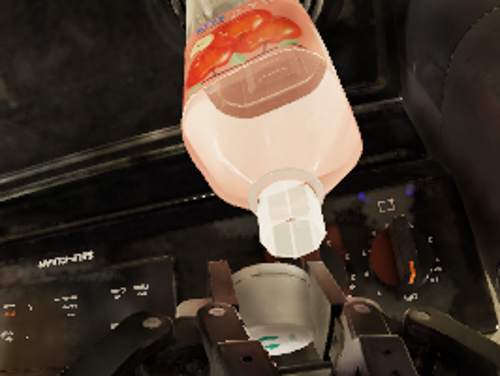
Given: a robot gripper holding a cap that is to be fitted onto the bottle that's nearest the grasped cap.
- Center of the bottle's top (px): (293, 238)
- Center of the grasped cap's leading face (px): (267, 283)
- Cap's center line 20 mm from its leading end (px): (272, 333)
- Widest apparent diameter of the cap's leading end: 84 px
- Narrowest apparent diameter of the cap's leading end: 40 px
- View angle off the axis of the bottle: 51°
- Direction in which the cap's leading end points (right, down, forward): [0.00, -0.82, 0.58]
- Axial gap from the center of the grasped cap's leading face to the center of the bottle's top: 2.01 cm
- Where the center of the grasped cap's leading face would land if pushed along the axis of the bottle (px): (263, 242)
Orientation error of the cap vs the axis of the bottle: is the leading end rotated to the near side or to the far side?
Near side
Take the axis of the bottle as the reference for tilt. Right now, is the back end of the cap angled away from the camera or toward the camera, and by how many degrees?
Away from the camera, 6 degrees
